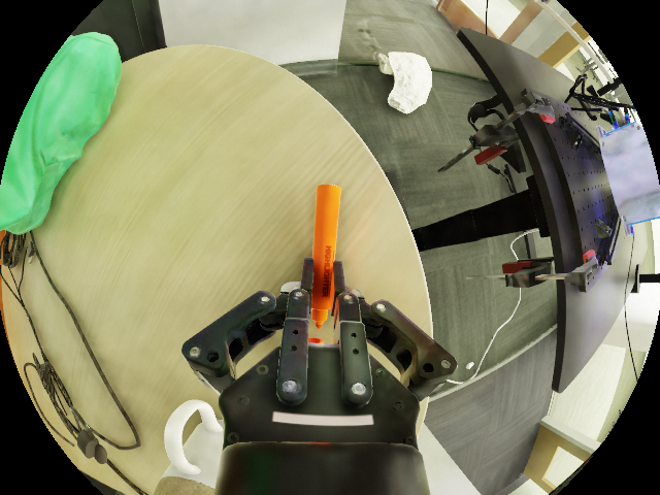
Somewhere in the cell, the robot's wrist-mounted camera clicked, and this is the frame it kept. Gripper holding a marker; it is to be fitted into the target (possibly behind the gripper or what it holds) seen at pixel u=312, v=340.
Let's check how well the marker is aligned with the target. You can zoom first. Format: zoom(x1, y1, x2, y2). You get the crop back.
zoom(240, 260, 350, 370)
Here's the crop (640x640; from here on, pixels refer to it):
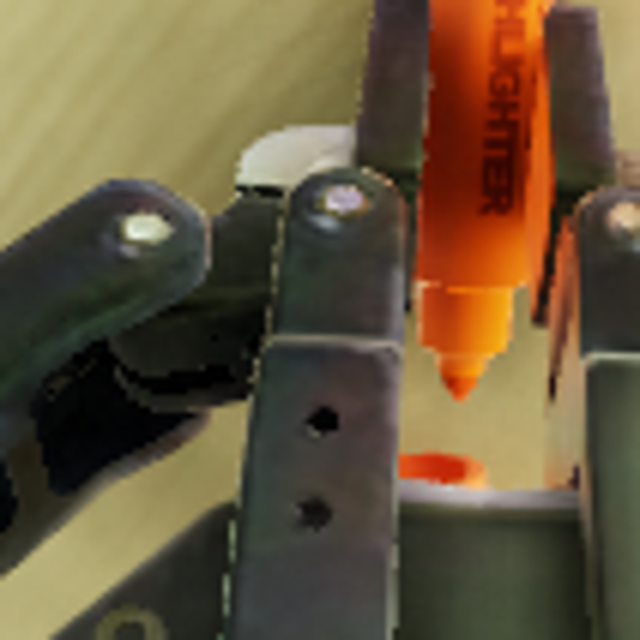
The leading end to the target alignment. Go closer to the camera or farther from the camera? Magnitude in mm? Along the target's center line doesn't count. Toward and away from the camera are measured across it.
Hard to tell from this view: somewhere between 5 mm closer and 6 mm farther. A closer look or another angle would help.
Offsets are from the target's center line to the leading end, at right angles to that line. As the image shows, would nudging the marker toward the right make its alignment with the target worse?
Yes
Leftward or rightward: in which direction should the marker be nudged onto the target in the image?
Leftward
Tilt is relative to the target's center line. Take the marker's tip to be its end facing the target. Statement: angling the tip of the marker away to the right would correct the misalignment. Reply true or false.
true
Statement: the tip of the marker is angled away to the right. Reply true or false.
false
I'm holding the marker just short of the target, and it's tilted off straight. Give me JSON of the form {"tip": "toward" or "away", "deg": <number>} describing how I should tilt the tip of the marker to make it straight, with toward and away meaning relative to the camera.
{"tip": "toward", "deg": 5}
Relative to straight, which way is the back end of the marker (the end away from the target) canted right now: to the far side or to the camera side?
Camera side
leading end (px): x=457, y=405
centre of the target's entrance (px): x=422, y=469
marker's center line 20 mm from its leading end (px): x=468, y=259
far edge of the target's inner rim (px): x=423, y=455
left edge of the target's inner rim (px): x=375, y=470
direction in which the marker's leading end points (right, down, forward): [-0.07, 1.00, 0.01]
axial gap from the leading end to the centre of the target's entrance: 9 mm
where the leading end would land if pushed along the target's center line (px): x=459, y=469
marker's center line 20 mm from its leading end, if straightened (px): x=454, y=256
